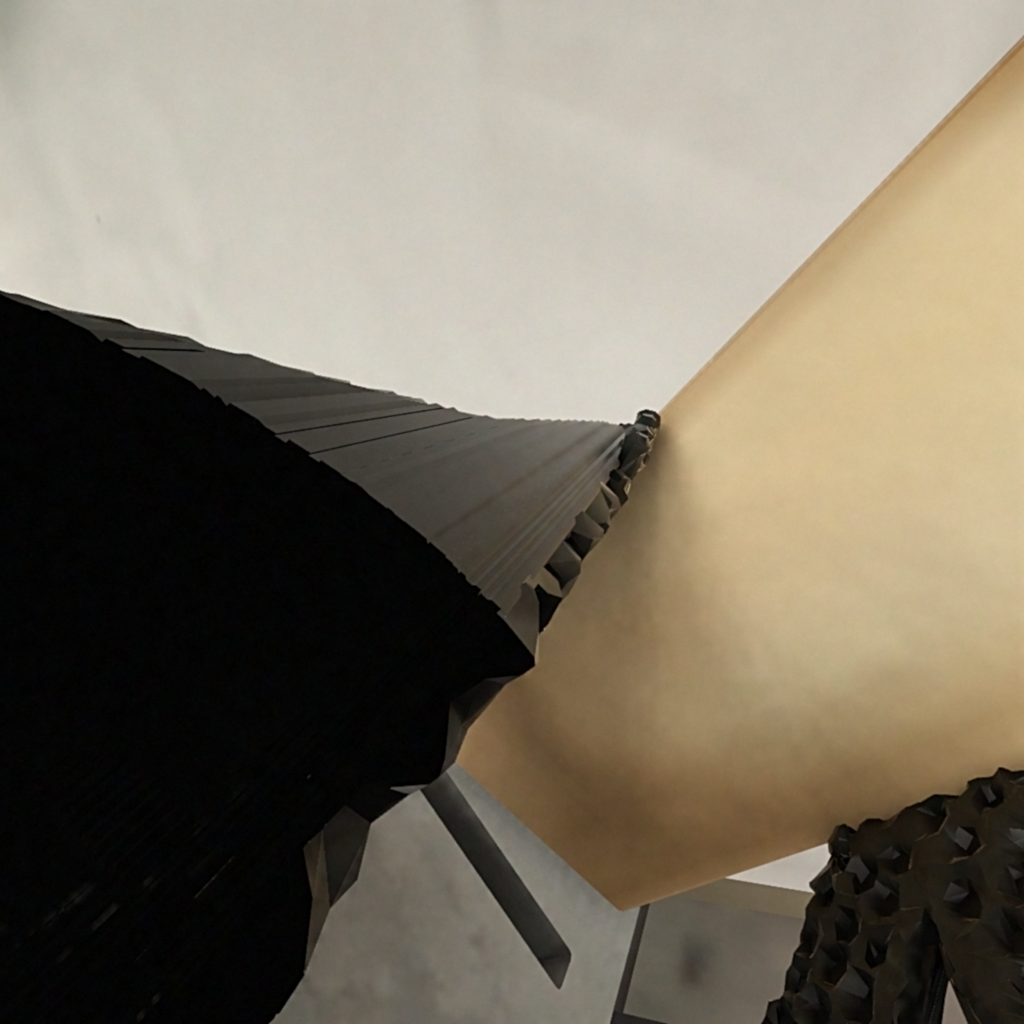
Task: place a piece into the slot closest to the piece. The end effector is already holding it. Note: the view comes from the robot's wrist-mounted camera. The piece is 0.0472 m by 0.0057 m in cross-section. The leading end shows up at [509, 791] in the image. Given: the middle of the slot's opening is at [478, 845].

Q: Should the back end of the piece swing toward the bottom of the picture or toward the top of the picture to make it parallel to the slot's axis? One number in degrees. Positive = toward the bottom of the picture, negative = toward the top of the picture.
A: +5

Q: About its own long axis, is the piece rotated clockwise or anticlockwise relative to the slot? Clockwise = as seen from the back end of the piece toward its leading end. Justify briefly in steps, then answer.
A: Across its leading end, its midline runs from [394, 686] to [625, 897]
Matched to the slot, that would run from [404, 675] to [619, 913]
So it's rolled about 7° anticlockwise
Final answer: anticlockwise

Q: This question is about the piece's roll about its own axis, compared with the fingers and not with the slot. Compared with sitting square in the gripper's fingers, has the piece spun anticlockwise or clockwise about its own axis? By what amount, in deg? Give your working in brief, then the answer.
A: Across its leading end, its midline runs from [394, 686] to [625, 897]
Square in the fingers, that would run from [394, 685] to [625, 898]
So it's rolled about 1° anticlockwise
Final answer: 1° anticlockwise

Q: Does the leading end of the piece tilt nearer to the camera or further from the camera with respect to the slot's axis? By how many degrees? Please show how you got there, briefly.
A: If it were straight, the piece would be seen about 50° from end-on
It's seen about 37° from end-on
Its back end leans 50 - 37 = 13° nearer to the camera, so its leading end points further from the camera
Final answer: 13° further
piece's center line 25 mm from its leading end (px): [612, 727]
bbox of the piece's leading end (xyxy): [383, 674, 630, 915]
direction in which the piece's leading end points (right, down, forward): [-0.53, 0.60, 0.61]
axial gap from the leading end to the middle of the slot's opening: 9.5 mm
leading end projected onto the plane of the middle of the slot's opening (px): [466, 808]
